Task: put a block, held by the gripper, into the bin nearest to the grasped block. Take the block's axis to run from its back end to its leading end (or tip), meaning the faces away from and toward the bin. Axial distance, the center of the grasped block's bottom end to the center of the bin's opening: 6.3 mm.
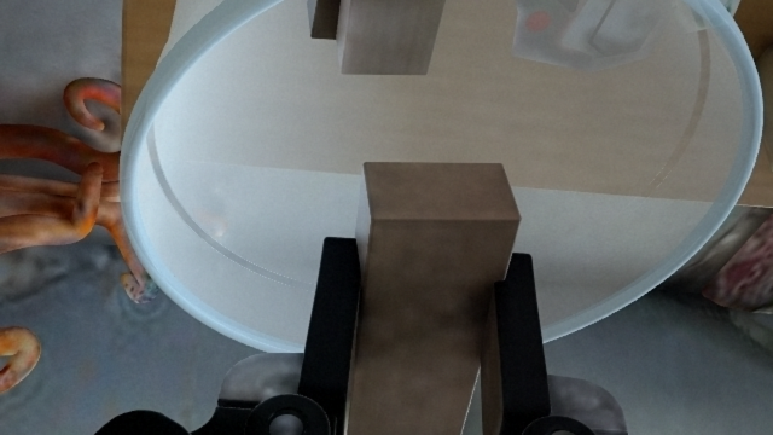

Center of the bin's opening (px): [445, 210]
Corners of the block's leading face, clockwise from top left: [362, 159], [503, 161], [440, 417], [334, 421]
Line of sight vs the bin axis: 52°
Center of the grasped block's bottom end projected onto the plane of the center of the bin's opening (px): [403, 282]
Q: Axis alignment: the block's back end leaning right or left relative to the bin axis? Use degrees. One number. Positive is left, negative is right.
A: -1
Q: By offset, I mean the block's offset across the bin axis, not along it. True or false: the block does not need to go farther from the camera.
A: True
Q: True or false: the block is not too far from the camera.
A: False
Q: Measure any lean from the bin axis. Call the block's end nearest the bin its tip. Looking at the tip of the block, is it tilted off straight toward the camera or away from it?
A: Away
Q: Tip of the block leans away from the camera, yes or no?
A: Yes
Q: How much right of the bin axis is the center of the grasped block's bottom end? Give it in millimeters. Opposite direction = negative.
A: -10.4
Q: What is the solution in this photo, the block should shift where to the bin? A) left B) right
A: B
